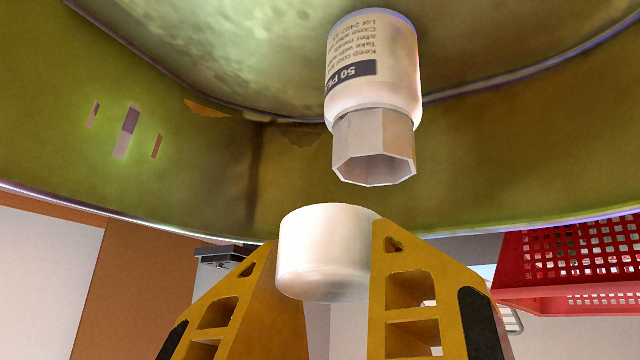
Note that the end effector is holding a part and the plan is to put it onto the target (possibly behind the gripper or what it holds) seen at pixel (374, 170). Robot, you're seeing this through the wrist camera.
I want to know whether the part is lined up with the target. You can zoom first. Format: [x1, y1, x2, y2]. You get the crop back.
[160, 40, 460, 340]
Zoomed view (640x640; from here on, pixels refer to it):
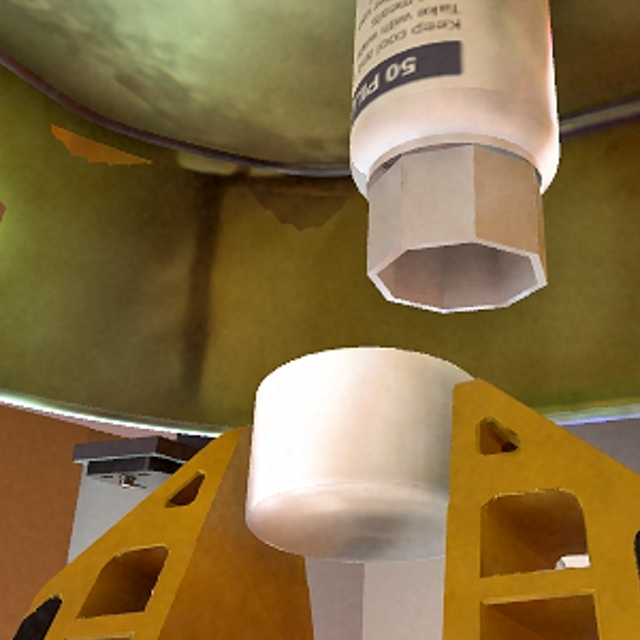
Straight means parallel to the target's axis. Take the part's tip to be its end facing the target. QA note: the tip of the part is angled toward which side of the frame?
Left
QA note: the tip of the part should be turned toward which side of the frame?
Right
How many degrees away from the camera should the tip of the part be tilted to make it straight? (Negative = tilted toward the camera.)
-10°
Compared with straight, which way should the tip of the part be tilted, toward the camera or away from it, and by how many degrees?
Toward the camera, 10°
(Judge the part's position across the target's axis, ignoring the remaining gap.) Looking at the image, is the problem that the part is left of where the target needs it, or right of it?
It's left of it.
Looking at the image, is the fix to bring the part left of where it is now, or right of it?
The fix is to bring it right.
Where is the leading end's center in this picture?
(370, 402)
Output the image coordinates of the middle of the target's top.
(457, 279)
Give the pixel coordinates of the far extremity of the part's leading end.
(374, 447)
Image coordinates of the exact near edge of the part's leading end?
(363, 345)
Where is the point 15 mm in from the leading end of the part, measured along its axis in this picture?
(369, 498)
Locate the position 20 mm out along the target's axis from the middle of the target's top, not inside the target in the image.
(459, 398)
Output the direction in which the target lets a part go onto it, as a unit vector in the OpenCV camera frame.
[0.04, -0.92, 0.39]
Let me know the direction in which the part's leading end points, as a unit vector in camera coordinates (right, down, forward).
[0.02, -0.83, 0.55]
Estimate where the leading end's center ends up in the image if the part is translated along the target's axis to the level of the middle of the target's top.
(373, 276)
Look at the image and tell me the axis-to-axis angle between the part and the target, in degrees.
11°
